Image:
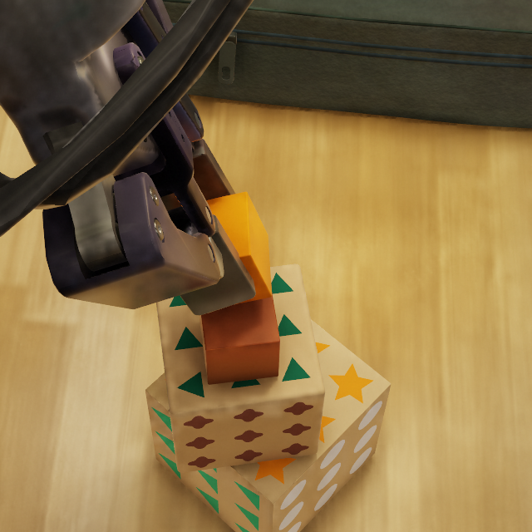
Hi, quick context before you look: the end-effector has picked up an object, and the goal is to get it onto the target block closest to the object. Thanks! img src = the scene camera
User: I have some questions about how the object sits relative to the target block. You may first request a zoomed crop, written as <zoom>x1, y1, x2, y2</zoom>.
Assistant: <zoom>110, 170, 340, 400</zoom>
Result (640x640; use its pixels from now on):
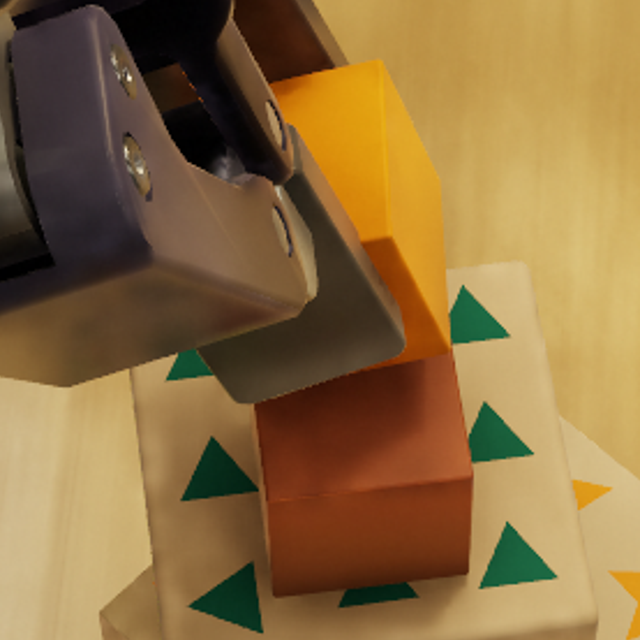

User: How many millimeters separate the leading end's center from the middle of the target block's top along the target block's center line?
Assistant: 5 mm

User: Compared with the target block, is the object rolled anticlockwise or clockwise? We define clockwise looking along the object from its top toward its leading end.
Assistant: Clockwise

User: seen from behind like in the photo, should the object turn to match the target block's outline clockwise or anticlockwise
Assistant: anticlockwise

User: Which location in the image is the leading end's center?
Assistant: x=345, y=286

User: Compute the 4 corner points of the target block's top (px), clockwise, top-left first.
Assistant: x=241, y=315, x=444, y=292, x=475, y=478, x=265, y=503

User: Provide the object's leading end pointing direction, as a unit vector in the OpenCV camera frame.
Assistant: [0.27, 0.54, 0.80]

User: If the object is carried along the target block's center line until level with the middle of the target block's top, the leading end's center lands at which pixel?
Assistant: x=345, y=307

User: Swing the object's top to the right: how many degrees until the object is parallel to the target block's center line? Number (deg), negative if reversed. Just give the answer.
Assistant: 17

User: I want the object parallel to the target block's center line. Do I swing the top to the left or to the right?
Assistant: Right

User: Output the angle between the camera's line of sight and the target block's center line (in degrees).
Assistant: 30

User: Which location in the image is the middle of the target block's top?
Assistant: x=357, y=395

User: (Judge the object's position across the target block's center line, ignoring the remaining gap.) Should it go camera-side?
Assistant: Yes.

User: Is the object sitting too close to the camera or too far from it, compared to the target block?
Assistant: Too far

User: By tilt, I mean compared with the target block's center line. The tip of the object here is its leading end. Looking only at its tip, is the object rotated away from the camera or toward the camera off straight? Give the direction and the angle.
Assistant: Toward the camera, 2°

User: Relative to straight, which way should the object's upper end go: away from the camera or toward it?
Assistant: Its upper end should go toward the camera.

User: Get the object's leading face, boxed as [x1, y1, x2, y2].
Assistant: [243, 179, 452, 395]
